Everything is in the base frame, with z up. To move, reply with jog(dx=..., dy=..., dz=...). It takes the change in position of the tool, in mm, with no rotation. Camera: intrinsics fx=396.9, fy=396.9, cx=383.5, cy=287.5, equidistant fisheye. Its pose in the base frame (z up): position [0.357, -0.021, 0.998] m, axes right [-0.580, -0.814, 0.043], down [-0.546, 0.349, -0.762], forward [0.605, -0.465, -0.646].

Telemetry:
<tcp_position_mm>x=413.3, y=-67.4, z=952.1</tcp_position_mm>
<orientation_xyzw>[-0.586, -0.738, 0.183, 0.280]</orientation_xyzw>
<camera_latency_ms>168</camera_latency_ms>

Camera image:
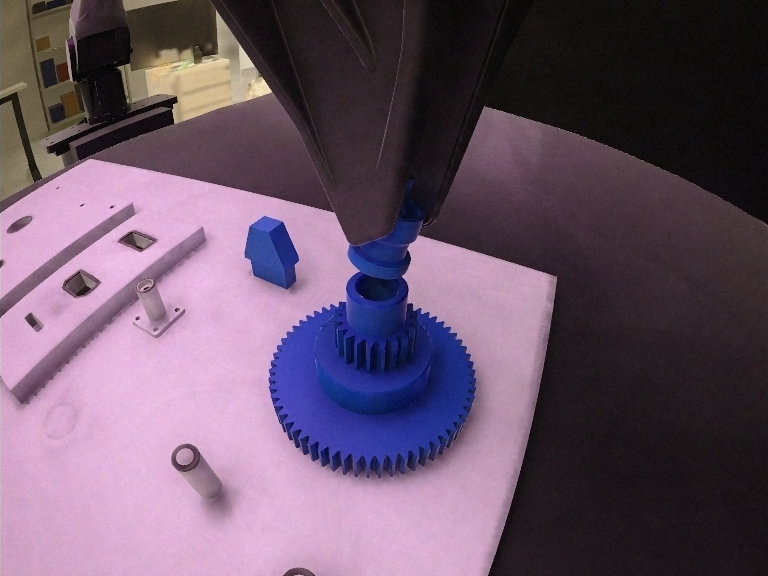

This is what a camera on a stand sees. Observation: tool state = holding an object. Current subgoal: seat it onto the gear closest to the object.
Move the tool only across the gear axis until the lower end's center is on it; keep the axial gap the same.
jog(dx=-0.5, dy=0.0, dz=0.0)
